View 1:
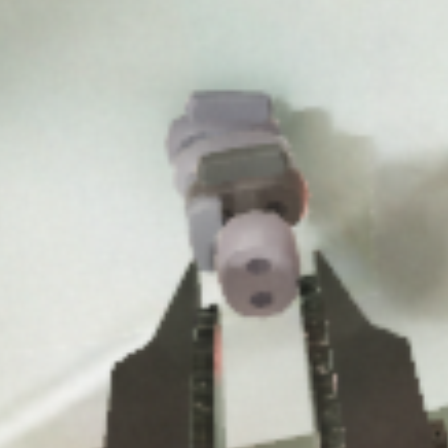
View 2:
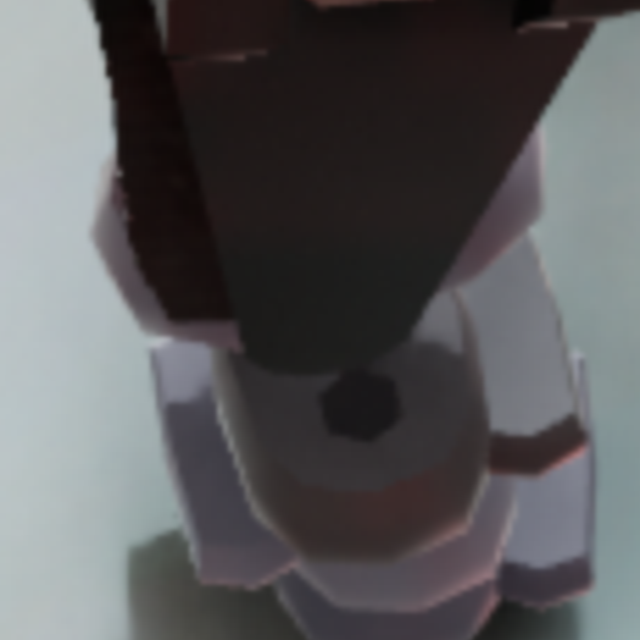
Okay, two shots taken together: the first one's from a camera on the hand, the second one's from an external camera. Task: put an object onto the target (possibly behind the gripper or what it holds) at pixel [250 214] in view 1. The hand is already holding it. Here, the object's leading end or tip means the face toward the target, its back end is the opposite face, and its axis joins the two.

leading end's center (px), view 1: (257, 248)
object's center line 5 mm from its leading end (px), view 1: (258, 272)
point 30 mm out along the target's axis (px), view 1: (279, 340)
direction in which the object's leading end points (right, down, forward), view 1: [-0.08, -0.66, 0.74]
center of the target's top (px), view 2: (344, 334)
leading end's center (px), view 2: (334, 236)
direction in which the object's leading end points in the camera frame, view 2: [0.26, 0.53, 0.81]
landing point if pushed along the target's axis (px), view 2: (342, 331)
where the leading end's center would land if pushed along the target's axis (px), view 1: (249, 215)
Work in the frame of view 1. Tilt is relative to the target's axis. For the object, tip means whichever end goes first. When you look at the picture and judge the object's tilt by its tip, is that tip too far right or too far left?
The tip is too far right.
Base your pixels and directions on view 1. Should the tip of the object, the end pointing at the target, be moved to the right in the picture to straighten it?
No
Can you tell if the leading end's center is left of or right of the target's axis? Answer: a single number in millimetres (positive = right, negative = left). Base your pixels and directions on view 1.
0
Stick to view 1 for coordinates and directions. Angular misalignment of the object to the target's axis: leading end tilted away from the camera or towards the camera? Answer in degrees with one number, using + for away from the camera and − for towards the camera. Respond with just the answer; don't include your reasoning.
-8.1
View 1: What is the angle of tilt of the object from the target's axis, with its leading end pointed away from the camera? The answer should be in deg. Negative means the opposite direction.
-8.1
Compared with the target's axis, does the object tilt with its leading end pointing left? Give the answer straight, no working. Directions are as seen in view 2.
no
